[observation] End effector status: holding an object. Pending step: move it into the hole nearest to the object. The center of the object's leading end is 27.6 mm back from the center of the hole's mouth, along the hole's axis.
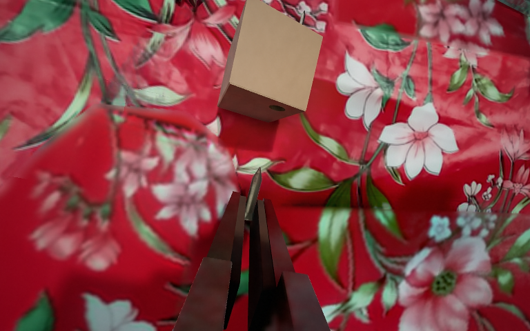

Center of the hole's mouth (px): (277, 108)
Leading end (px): (260, 167)
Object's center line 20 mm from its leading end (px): (249, 208)
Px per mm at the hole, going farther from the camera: 0.7
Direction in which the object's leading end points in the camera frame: [0.25, -0.97, -0.05]
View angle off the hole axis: 74°
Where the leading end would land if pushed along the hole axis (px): (273, 107)
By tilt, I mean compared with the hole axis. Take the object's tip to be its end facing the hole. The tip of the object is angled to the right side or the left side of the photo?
It is angled to the right side.
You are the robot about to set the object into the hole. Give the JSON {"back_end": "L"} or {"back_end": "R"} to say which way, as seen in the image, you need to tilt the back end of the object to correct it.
{"back_end": "R"}
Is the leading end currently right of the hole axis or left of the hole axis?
Left
